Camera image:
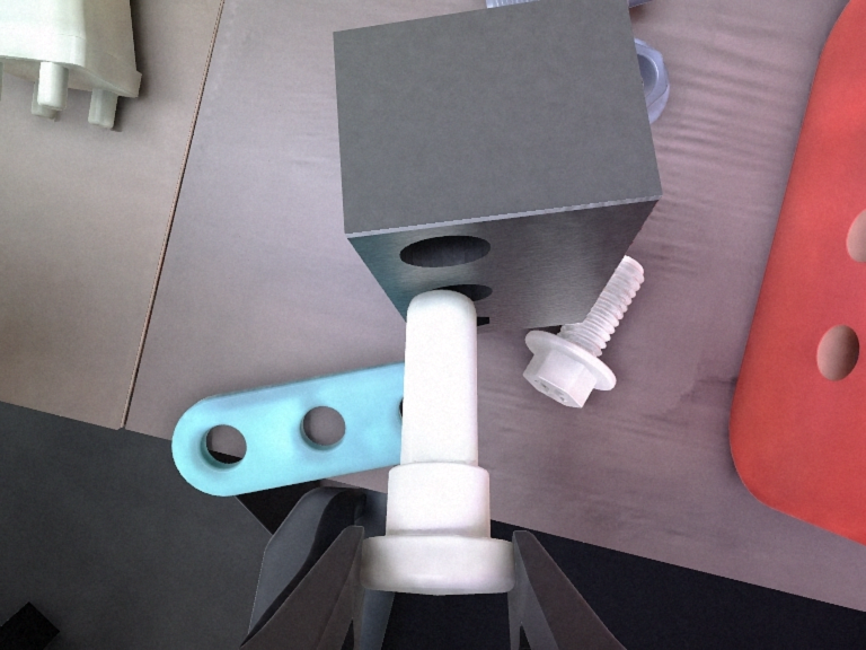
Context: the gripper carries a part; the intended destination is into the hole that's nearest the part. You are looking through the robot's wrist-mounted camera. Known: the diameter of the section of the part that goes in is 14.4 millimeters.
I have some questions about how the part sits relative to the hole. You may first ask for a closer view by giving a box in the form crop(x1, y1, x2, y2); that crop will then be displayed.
crop(260, 150, 620, 510)
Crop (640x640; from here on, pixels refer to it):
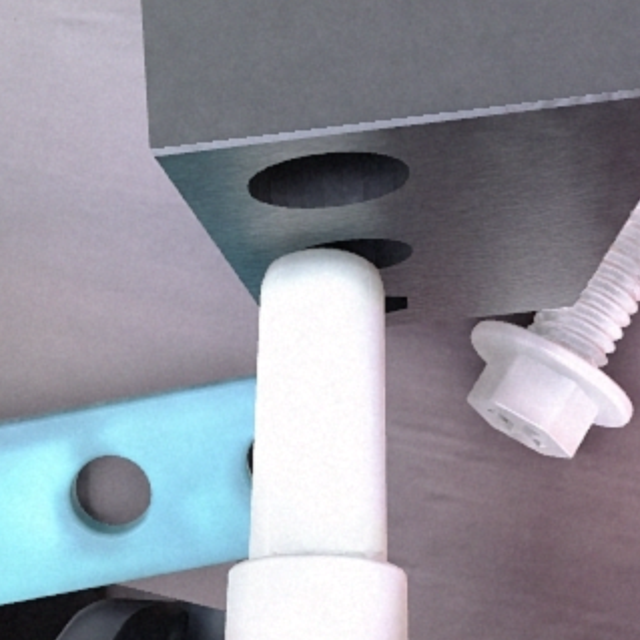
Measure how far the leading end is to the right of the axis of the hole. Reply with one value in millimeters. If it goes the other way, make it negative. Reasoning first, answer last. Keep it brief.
Leading end at [322, 269], hole at [348, 257]
Gap along the axis ≈ 1.8 mm
Pushed straight in, it lands at [321, 254]
Its miss has a component of 27.1 px to the left
Scale that way ≈ 8.33 px/mm
Offset = 27.1 / 8.33 = 3.3 mm
Answer: -3.3
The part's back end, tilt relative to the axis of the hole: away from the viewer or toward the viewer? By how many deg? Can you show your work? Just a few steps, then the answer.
If it were straight, the part would be seen about 75° from end-on
It's seen about 63° from end-on
Its back end leans 75 - 63 = 12° toward the viewer, so its leading end points away from the viewer
Answer: 12 degrees toward
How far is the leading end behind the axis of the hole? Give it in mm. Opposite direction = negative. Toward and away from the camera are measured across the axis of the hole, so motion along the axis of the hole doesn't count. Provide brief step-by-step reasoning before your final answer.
Leading end at [322, 269], hole at [348, 257]
Gap along the axis ≈ 1.8 mm
Pushed straight in, it lands at [321, 254]
Its miss has a component of 5.9 px toward the viewer
Scale that way ≈ 2.24 px/mm
Offset = 5.9 / 2.24 = 2.6 mm
Answer: -2.6
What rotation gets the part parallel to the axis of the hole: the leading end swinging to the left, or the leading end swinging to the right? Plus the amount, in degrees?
5 degrees left
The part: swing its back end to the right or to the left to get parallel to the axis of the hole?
right
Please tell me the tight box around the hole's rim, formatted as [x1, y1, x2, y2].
[284, 238, 413, 274]
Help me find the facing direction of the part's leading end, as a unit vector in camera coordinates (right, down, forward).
[0.02, -0.91, 0.42]
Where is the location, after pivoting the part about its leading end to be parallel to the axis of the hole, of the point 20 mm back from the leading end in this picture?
[338, 437]
